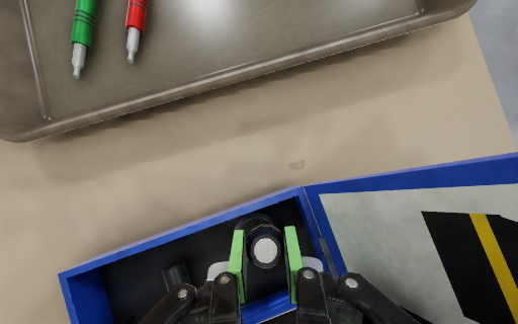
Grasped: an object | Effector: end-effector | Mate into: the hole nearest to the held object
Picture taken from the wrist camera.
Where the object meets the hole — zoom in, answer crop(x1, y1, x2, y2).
crop(220, 180, 330, 290)
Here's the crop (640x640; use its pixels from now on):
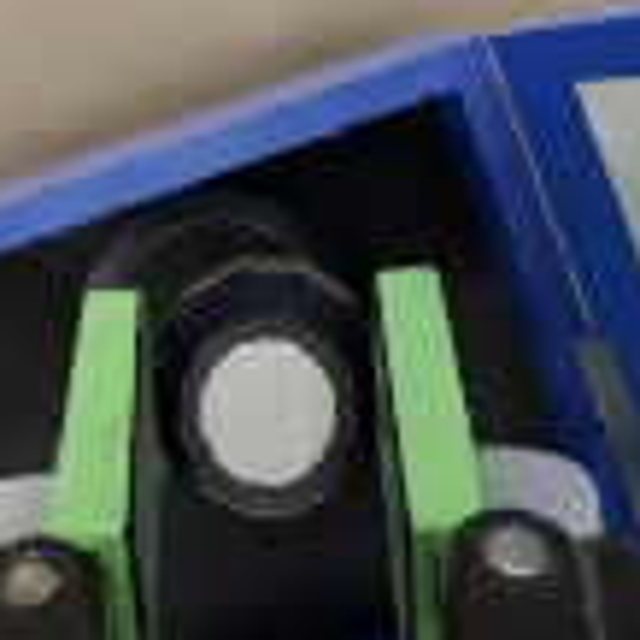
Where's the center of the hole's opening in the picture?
(218, 338)
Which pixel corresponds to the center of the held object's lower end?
(267, 367)
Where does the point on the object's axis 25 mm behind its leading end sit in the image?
(267, 413)
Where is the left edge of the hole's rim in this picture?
(100, 327)
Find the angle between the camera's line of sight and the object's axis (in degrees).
10.7°
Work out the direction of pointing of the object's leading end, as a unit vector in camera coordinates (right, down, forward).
[0.03, 0.17, 0.98]
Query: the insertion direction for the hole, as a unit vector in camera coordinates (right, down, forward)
[0.03, 0.07, 1.00]
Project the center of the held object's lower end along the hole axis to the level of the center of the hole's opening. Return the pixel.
(267, 355)
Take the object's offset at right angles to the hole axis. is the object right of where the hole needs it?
yes
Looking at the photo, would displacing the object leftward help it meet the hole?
Yes
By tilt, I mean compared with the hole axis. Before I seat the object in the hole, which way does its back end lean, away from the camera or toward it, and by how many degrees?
Toward the camera, by 5.8 degrees.
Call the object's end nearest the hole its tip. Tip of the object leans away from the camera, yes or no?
Yes
